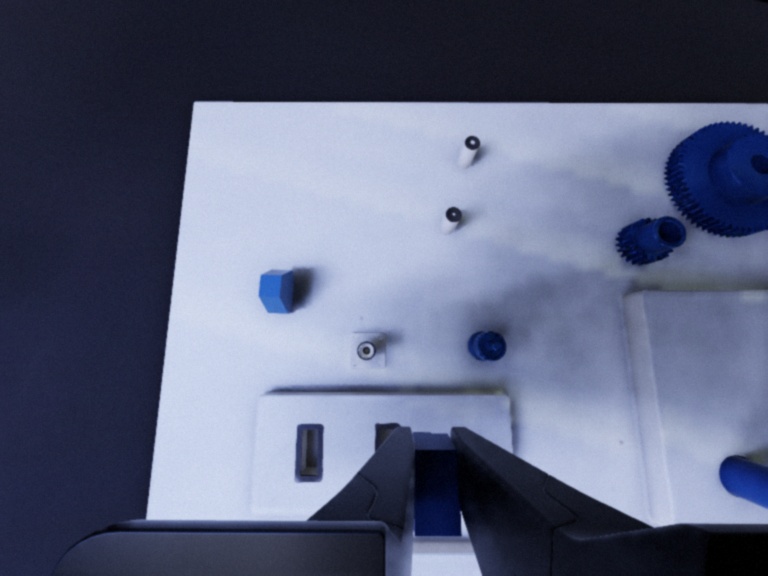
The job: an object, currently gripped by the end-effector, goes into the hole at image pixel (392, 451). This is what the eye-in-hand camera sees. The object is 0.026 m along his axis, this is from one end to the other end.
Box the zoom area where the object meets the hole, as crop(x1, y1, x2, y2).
crop(330, 340, 480, 490)
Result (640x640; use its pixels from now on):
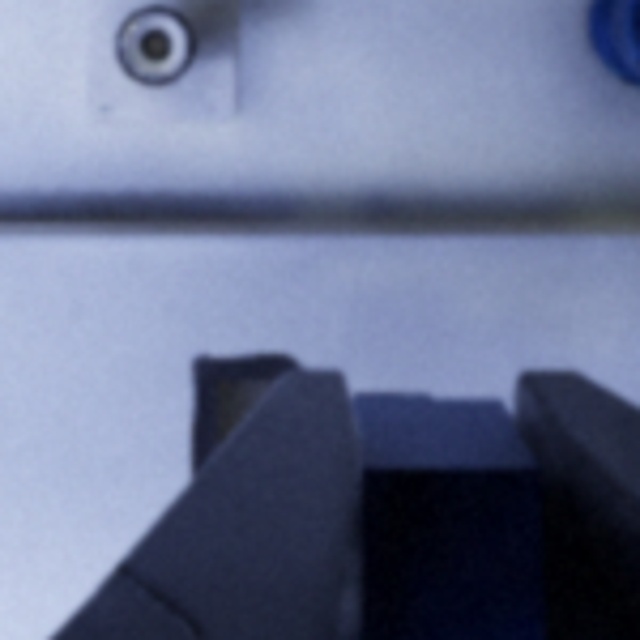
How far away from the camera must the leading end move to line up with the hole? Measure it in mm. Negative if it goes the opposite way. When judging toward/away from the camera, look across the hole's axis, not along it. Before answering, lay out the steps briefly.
Leading end at (405,502), hole at (264,474)
Gap along the axis ≈ 37.2 mm
Pushed straight in, it lands at (361,386)
Its miss has a component of 62.9 px towards the camera
Scale that way ≈ 10.04 px/mm
Offset = 62.9 / 10.04 = 6.3 mm
Final answer: 6.3
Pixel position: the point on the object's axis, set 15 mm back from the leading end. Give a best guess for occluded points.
(431,577)
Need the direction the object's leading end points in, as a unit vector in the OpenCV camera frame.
[0.00, 0.16, 0.99]
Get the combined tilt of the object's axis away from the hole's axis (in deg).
1
